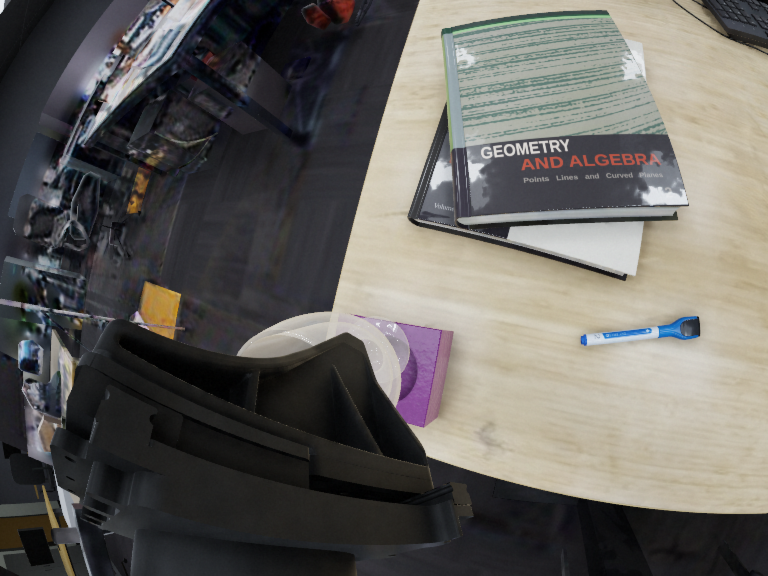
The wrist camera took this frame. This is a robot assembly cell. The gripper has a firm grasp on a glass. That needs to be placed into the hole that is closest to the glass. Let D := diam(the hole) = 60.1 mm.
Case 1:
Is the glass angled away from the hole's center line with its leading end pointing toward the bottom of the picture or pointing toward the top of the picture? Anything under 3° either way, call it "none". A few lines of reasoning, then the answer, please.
Leading end at (376, 349)
10 mm back along its center line: (372, 352)
If it were straight, that would be at (371, 349)
The difference has a component of 2.6 px toward the bottom of the picture
At about 1.21 px/mm, that's 2.6 / 1.21 = 2.1 mm
Its rear end leans asin(2.1 / 10) = 12° that way, so its leading end points toward the top of the picture
So: Up
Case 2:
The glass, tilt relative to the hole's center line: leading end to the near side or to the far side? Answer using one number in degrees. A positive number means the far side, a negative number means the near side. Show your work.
Leading end at (376, 349)
10 mm back along its center line: (372, 352)
If it were straight, that would be at (371, 349)
The difference has a component of 1.1 px to the near side
At about 1.09 px/mm, that's 1.1 / 1.09 = 1.0 mm
Its rear end leans asin(1.0 / 10) = 6° that way, so its leading end points to the far side
So: 6
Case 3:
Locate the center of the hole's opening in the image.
(384, 369)
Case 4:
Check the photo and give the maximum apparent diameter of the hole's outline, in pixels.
69
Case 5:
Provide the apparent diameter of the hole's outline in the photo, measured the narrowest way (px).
62
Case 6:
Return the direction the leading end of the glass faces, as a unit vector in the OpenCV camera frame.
[0.30, -0.05, 0.95]
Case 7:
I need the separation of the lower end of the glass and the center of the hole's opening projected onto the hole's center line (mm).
8.7
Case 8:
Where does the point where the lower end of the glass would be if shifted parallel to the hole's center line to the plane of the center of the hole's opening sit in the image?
(381, 349)
